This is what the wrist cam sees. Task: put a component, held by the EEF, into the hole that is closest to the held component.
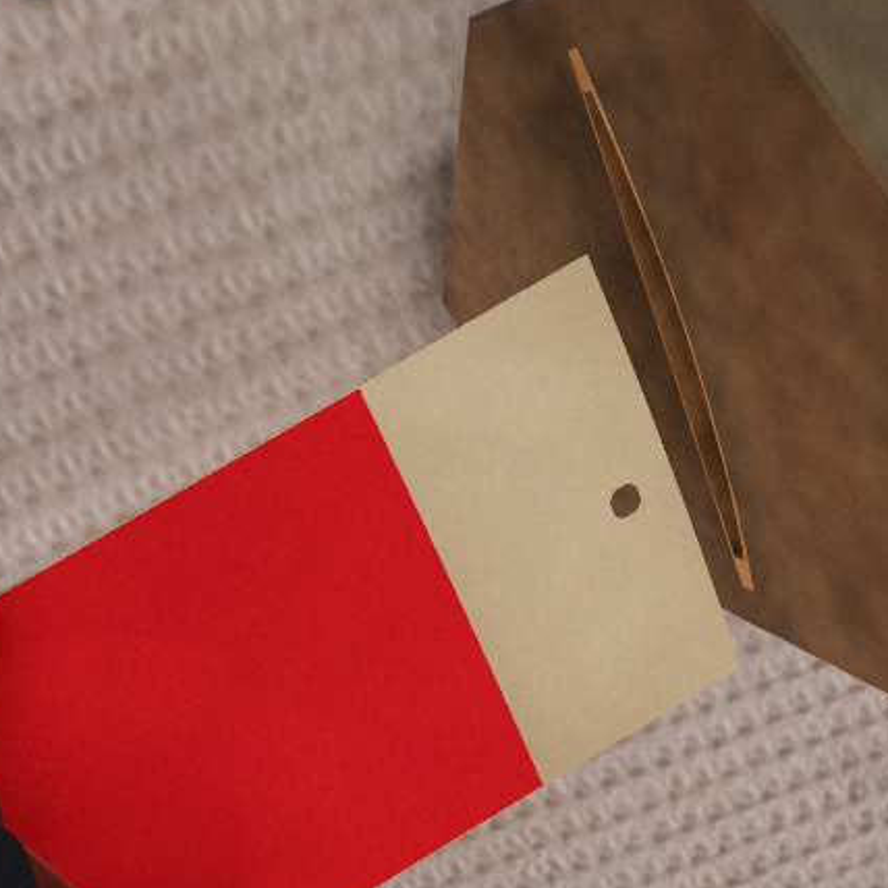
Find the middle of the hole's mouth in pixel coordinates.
(677, 343)

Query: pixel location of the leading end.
(672, 474)

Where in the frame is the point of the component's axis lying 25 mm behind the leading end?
(525, 561)

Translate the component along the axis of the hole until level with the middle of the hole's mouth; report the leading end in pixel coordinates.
(726, 446)

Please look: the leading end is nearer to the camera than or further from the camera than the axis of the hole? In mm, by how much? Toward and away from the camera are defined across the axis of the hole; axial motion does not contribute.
3 mm further

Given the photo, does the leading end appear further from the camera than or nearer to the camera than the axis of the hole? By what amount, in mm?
3 mm further

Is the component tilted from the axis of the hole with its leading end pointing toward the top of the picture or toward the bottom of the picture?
Up

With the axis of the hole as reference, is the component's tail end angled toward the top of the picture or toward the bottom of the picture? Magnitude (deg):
2° down

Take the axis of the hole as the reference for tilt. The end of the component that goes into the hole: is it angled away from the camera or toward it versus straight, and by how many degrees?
Away from the camera, 3°

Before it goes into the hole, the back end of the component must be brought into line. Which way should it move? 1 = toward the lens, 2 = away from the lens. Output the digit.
2

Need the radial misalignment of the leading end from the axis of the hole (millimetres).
16
